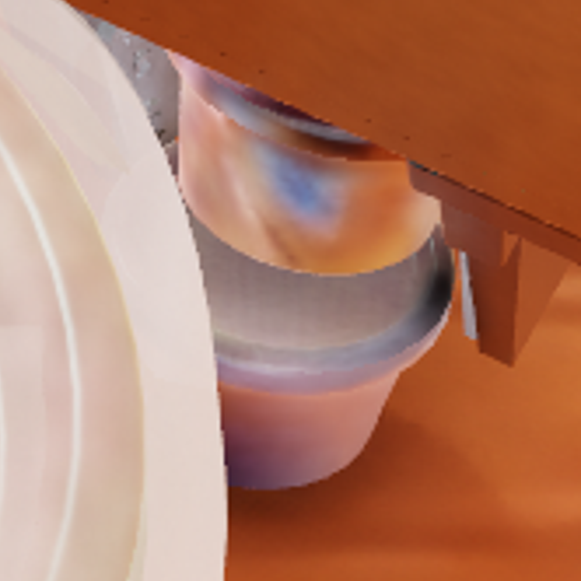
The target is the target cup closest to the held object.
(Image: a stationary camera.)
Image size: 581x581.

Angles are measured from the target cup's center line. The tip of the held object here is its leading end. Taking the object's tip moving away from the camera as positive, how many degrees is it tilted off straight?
-4°
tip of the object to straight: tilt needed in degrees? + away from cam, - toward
+4°
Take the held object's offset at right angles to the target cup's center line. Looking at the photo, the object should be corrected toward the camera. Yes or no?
Yes
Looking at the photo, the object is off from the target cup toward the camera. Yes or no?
No
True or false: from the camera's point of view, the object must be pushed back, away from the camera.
False
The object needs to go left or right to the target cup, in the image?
Left
